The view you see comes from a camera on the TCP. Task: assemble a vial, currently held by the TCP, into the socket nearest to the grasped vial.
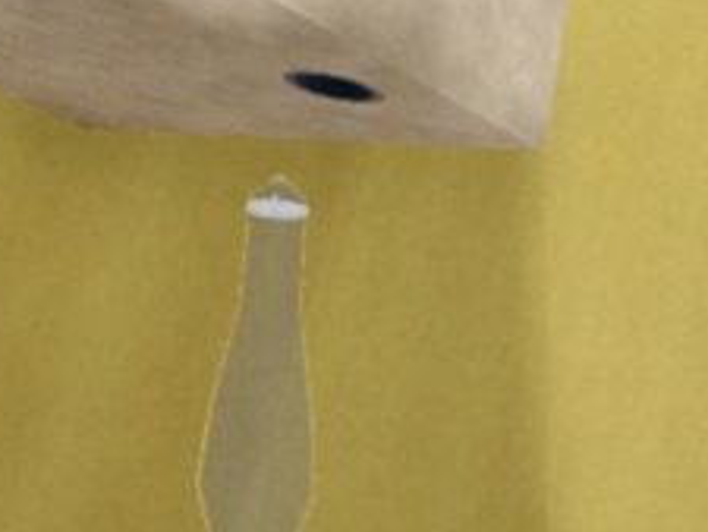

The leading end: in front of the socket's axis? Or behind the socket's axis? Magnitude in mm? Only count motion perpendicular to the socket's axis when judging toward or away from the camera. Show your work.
Leading end at (280, 173), socket at (332, 87)
Gap along the axis ≈ 8.2 mm
Pushed straight in, it lands at (300, 81)
Its miss has a component of 1.2 px away from the viewer
Scale that way ≈ 2.75 px/mm
Offset = 1.2 / 2.75 = 0.4 mm
=> behind, 0.4 mm
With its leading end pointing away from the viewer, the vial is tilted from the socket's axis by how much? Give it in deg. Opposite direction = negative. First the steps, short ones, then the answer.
If it were straight, the vial would be seen about 80° from end-on
It's seen about 81° from end-on
Its rear end leans 81 - 80 = 1° away from the viewer, so its leading end points toward the viewer
=> -1
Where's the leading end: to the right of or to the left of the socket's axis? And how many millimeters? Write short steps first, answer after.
Leading end at (280, 173), socket at (332, 87)
Gap along the axis ≈ 8.2 mm
Pushed straight in, it lands at (300, 81)
Its miss has a component of 33.0 px to the left
Scale that way ≈ 11.65 px/mm
Offset = 33.0 / 11.65 = 2.8 mm
=> left, 2.8 mm
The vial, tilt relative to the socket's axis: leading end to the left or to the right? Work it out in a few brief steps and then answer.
Leading end at (280, 173)
20 mm back along its center line: (260, 421)
If it were straight, that would be at (227, 416)
The difference has a component of 33.4 px to the right
At about 12.49 px/mm, that's 33.4 / 12.49 = 2.7 mm
Its rear end leans asin(2.7 / 20) = 8° that way, so its leading end points to the left
=> left
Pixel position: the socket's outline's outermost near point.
(335, 77)
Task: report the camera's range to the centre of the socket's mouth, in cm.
13.8 cm
